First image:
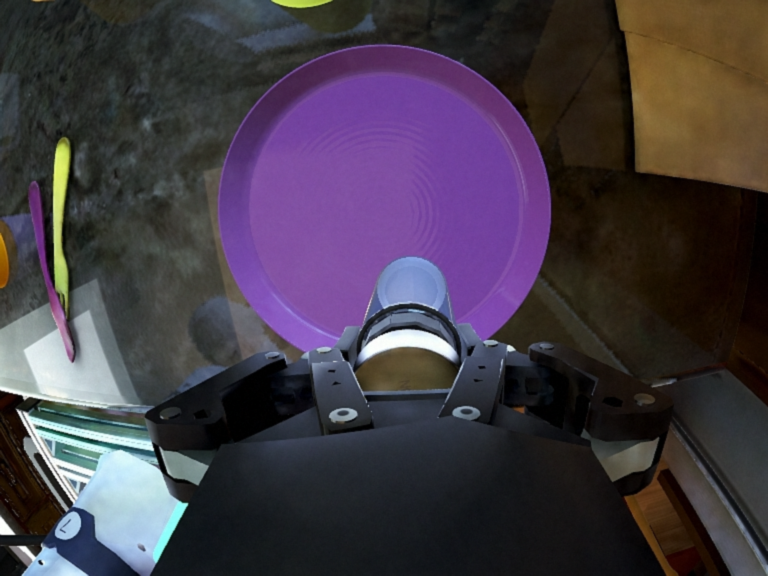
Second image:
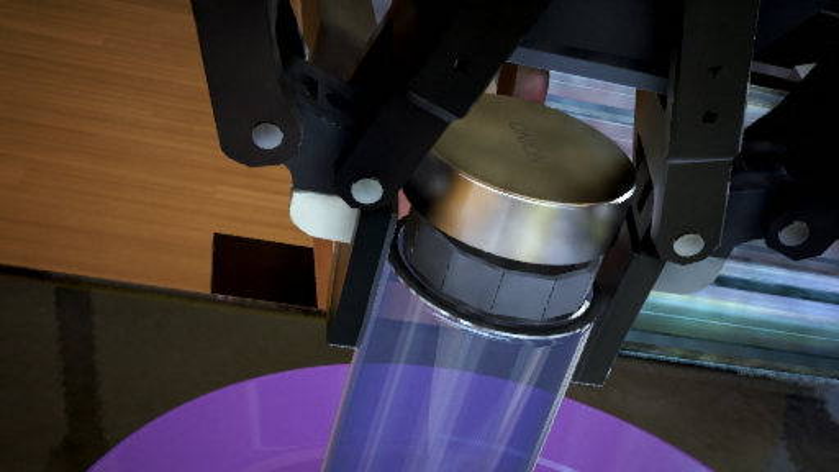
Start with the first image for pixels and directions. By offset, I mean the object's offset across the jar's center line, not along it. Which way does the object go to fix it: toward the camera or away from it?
Toward the camera, 6 mm.

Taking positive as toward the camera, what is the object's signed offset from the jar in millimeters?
-6 mm

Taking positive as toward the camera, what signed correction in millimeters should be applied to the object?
+6 mm
